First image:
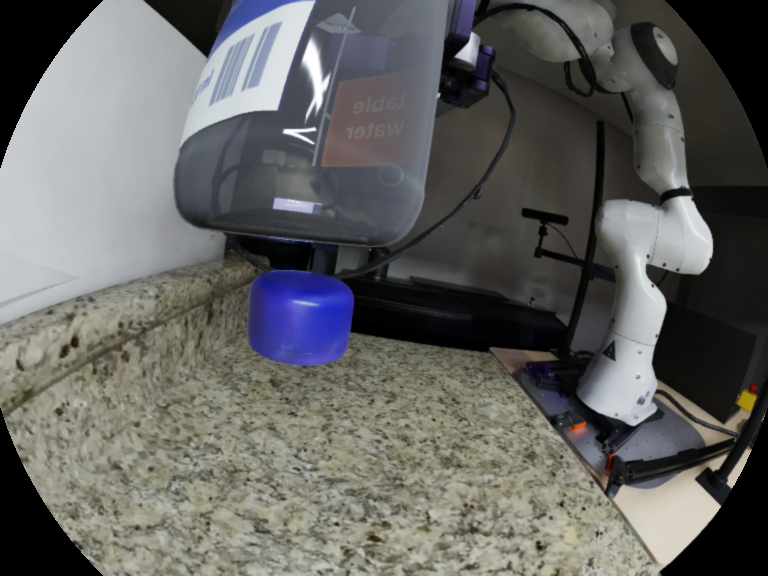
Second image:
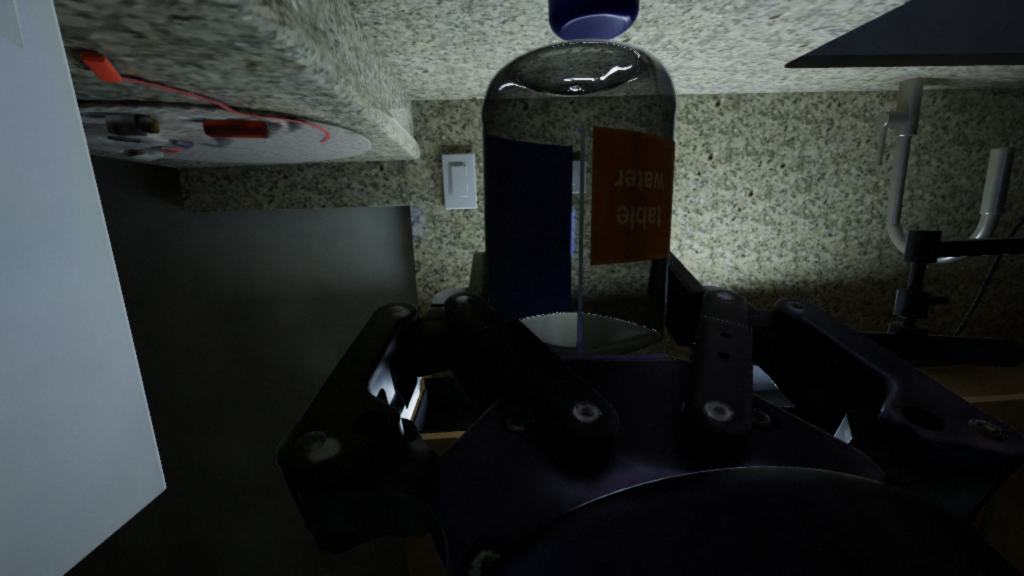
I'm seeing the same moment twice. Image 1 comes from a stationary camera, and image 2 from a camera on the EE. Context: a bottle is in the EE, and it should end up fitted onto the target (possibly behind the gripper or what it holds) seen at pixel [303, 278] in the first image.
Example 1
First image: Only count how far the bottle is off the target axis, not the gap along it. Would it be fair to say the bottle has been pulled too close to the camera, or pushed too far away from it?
pulled
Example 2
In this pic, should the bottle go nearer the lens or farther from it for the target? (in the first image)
Farther
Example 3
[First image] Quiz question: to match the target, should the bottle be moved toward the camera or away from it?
Away from it
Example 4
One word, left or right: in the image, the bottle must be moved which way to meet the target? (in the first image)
right
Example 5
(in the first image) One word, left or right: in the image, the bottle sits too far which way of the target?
left
